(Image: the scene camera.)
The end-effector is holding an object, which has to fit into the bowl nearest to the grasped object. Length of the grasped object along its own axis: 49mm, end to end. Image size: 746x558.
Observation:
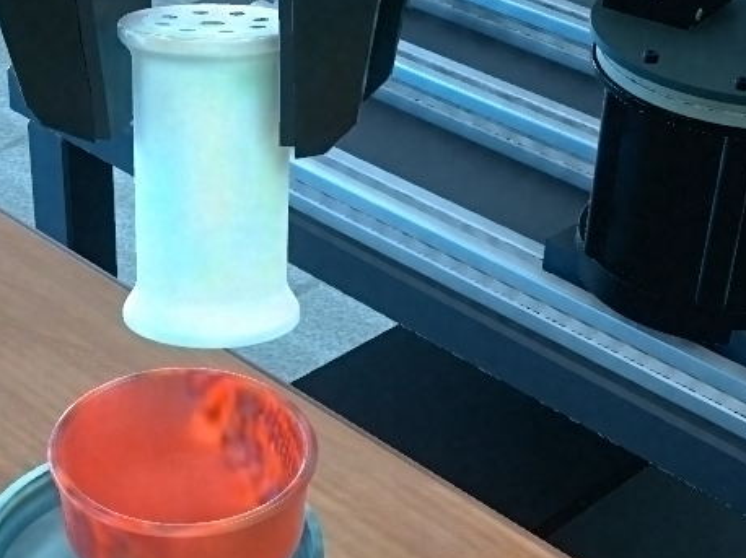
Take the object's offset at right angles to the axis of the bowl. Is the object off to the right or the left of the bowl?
It's off to the right.
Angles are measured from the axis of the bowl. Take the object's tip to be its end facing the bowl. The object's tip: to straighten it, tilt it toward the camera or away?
Away, by 12.3°.
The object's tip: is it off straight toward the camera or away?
Toward, by 12.3°.
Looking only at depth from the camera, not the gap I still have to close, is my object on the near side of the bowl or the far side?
It's on the far side.
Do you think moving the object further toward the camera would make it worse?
No
